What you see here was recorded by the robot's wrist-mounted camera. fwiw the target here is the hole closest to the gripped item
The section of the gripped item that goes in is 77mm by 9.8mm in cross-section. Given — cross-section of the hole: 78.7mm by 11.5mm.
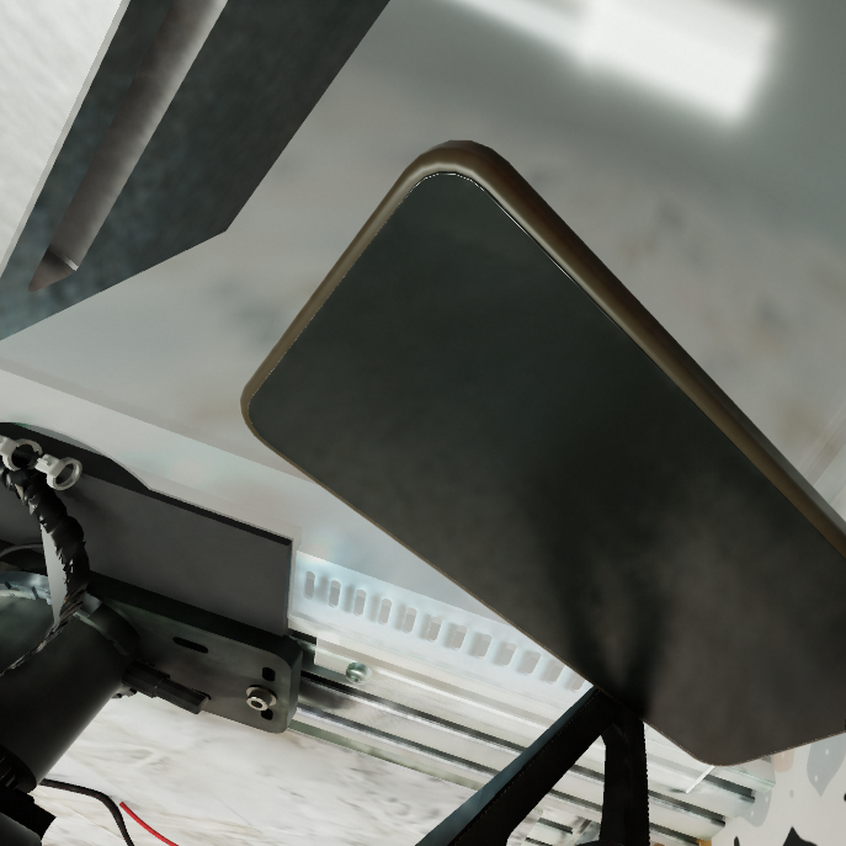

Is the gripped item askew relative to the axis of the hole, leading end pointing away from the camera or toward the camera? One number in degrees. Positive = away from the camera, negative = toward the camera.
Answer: 1

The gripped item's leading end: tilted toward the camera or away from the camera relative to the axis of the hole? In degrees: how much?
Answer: 1° away

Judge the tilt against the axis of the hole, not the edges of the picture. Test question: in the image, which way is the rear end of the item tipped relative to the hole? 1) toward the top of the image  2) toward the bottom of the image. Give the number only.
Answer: 1

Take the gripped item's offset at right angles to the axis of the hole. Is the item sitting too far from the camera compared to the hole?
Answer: Yes

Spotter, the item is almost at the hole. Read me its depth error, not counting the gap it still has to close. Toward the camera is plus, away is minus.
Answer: -5.7 mm

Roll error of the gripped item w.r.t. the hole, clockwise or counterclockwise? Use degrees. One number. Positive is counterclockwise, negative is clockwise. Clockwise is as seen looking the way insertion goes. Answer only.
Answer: 1

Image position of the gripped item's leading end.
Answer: [322, 283]

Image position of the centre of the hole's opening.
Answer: [136, 122]

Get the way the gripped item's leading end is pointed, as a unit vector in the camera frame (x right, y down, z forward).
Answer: [-0.70, -0.62, -0.34]

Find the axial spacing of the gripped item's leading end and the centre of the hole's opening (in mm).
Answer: 32.3

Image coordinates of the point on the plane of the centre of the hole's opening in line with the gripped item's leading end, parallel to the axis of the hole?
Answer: [157, 125]

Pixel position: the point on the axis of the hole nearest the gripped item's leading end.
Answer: [311, 289]
